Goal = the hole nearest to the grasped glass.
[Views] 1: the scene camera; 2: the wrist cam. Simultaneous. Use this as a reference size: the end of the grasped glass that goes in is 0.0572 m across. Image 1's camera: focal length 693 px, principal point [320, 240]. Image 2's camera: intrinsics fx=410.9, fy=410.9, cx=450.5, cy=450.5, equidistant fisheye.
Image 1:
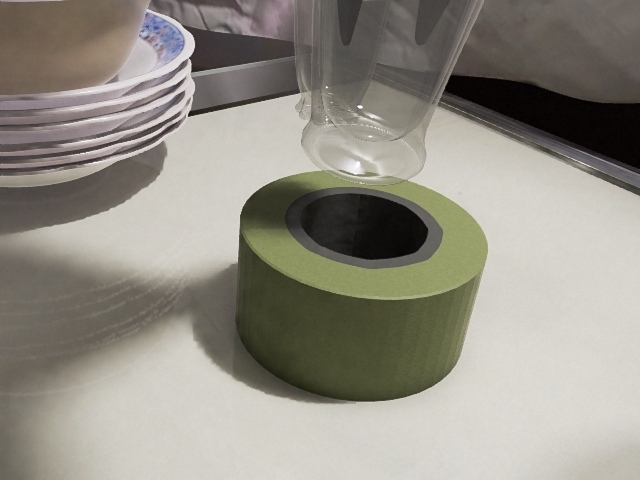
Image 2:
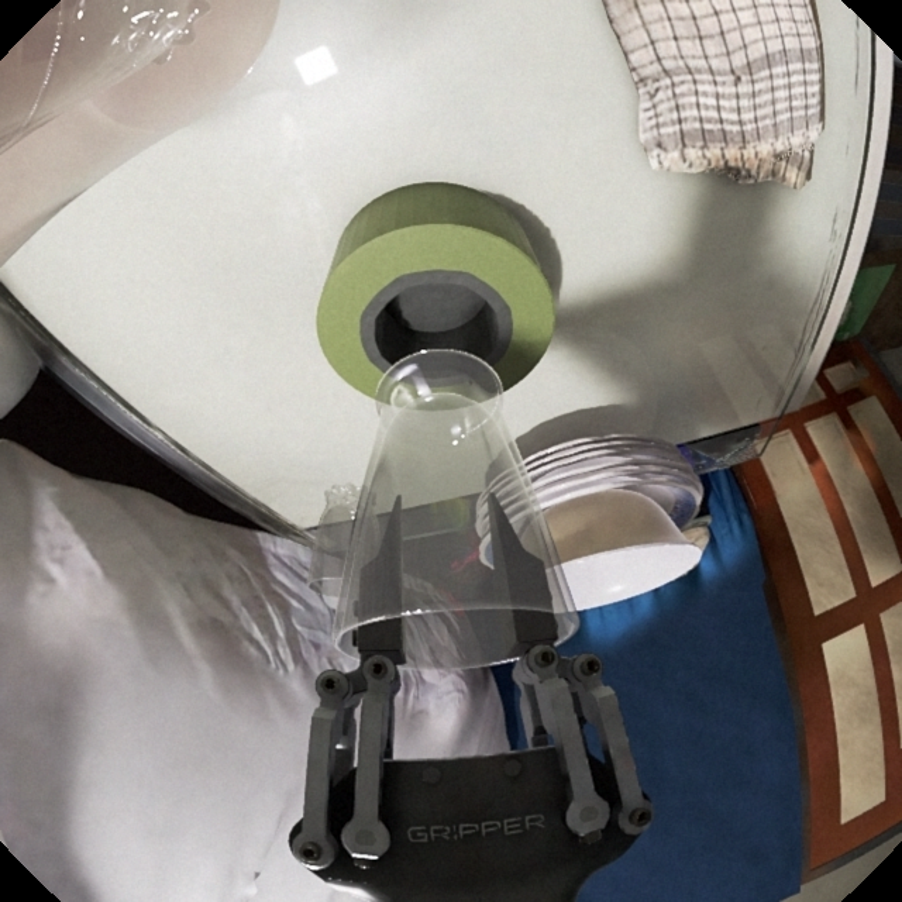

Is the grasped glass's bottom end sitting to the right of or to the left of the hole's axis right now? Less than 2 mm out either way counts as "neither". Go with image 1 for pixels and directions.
left
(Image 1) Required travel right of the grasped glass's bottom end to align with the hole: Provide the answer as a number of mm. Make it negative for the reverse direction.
+6
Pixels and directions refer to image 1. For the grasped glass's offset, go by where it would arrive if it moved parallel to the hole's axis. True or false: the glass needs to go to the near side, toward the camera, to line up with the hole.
True
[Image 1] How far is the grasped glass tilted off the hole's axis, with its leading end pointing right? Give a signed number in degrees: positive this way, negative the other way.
-3
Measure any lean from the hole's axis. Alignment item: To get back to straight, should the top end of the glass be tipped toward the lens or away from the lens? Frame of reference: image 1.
The top end should be tipped 6° away from the lens.
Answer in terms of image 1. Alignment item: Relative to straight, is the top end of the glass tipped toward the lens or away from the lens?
The top end is tipped 6° toward the lens.
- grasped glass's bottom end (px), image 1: [362, 153]
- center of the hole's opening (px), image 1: [364, 224]
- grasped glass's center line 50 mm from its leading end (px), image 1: [384, 48]
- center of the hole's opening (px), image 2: [436, 334]
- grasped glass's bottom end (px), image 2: [439, 398]
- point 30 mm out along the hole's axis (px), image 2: [439, 379]
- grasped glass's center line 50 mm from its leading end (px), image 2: [445, 490]
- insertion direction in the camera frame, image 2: [-0.06, -0.82, 0.56]
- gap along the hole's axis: 31 mm
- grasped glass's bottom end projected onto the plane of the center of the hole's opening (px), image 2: [436, 352]
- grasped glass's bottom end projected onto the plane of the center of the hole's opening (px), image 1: [354, 212]
